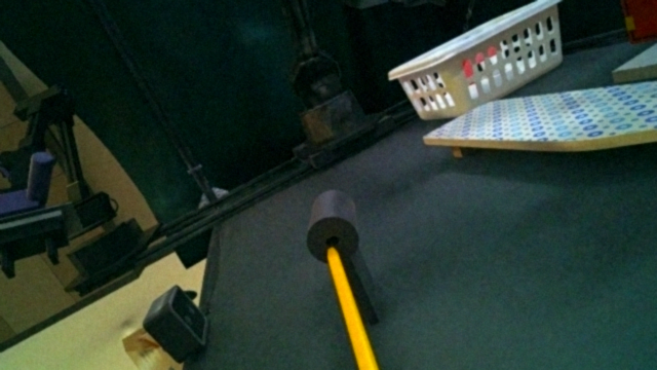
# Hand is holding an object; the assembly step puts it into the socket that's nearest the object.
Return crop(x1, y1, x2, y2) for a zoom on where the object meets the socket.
crop(280, 200, 390, 310)
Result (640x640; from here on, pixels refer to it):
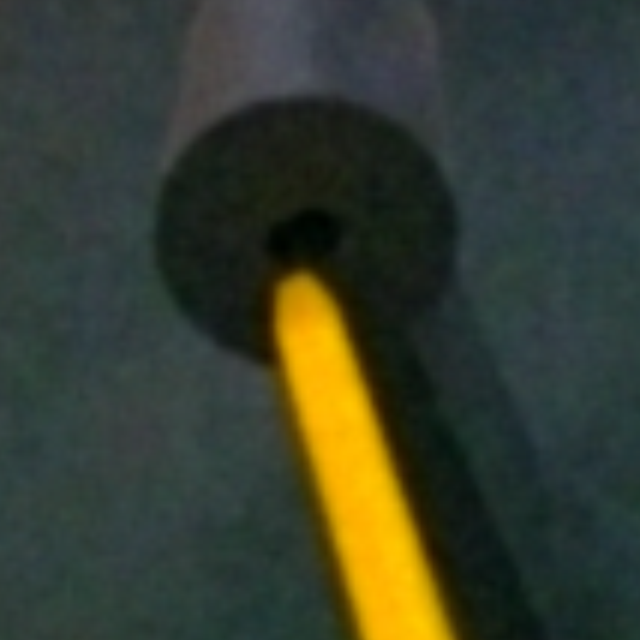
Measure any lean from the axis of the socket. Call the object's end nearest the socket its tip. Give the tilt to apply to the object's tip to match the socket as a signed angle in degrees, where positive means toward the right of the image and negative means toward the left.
+9.9°
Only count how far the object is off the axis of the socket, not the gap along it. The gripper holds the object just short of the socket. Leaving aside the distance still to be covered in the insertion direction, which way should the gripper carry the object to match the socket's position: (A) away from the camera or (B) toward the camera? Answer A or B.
B
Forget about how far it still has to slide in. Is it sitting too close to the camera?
No
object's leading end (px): (293, 279)
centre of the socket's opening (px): (304, 236)
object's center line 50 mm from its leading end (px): (384, 567)
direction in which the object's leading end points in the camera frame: [-0.14, -0.30, 0.94]
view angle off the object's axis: 28.8°
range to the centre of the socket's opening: 22.0 cm
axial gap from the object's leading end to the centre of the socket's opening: 1 mm
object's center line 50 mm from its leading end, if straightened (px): (278, 562)
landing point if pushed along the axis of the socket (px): (293, 274)
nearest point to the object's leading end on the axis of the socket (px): (304, 241)
